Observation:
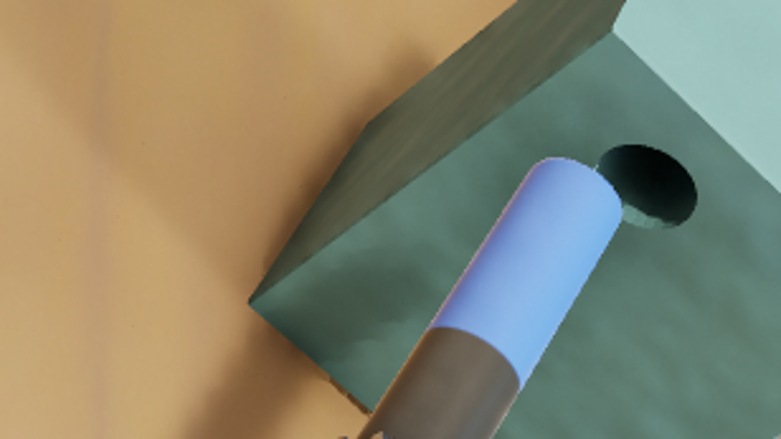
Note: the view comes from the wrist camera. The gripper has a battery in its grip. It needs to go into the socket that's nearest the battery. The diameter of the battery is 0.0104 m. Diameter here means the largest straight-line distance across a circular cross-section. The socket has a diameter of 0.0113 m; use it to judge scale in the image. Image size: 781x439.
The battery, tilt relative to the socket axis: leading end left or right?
Right

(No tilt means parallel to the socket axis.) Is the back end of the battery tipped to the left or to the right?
left

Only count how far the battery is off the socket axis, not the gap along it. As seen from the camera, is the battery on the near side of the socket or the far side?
near

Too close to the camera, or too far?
Too close.

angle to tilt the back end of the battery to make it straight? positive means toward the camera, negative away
+8°

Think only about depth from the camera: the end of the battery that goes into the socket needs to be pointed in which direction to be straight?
Away from the camera
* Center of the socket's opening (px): (644, 187)
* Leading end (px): (580, 187)
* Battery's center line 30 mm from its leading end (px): (441, 410)
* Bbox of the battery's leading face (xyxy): [534, 149, 627, 223]
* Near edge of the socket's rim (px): (663, 151)
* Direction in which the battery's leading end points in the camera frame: [0.45, -0.69, 0.57]
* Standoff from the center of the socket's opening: 7.9 mm
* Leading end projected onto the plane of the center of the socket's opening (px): (605, 139)
